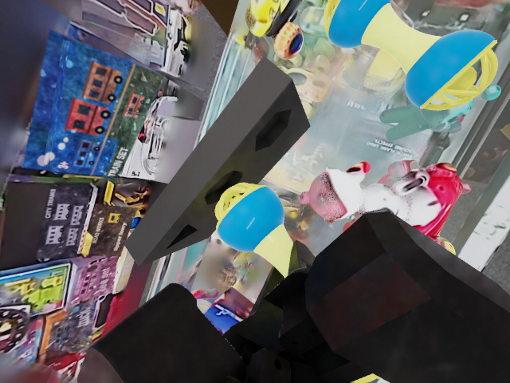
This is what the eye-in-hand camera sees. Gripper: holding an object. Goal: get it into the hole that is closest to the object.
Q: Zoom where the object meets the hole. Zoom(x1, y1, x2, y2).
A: zoom(150, 140, 300, 290)
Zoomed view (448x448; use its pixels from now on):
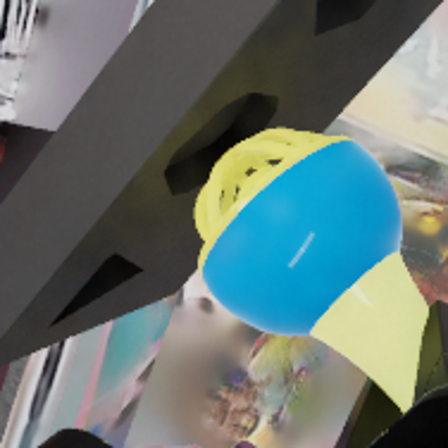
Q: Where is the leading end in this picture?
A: (234, 157)
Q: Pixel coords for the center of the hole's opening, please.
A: (222, 144)
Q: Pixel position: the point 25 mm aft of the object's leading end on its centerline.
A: (283, 212)
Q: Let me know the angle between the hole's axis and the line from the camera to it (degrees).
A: 70
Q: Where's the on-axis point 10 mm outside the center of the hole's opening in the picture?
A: (240, 164)
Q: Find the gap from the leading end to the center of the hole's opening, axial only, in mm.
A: 11.6
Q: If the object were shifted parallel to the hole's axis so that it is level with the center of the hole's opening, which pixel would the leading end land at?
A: (211, 132)
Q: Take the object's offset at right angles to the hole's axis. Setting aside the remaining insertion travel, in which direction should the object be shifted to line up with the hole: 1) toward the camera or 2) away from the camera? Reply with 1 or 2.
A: 2
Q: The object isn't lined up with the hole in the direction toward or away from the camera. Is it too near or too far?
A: Too near
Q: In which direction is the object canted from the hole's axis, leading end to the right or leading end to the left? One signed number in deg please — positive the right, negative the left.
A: 0
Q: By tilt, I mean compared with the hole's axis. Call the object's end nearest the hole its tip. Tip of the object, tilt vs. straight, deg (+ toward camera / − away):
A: -5°
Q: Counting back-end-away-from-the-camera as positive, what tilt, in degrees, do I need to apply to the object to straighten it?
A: 5 degrees
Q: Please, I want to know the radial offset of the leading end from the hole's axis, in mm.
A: 14.8
